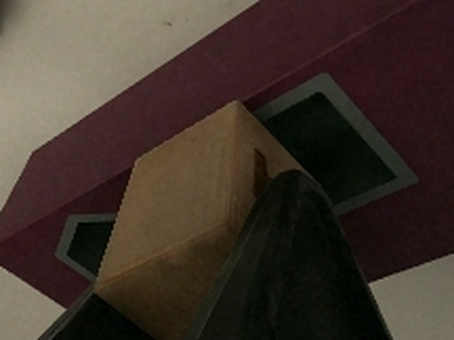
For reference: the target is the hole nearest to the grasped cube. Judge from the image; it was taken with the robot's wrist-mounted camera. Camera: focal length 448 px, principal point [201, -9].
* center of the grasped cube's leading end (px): [226, 171]
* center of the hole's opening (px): [299, 166]
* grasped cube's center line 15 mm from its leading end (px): [221, 231]
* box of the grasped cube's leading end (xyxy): [135, 97, 321, 234]
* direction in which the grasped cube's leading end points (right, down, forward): [0.12, -0.42, 0.90]
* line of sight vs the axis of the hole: 49 deg
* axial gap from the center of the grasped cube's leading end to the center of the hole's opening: 1.6 mm
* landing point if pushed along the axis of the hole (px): [227, 165]
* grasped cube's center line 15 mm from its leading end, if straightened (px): [224, 233]
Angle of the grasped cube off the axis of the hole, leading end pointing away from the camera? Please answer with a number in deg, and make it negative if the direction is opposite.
3
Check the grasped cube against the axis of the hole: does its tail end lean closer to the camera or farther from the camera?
closer
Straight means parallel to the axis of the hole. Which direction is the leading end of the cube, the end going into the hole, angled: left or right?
right
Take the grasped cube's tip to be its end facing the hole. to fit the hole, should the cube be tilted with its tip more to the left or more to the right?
left
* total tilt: 3 deg
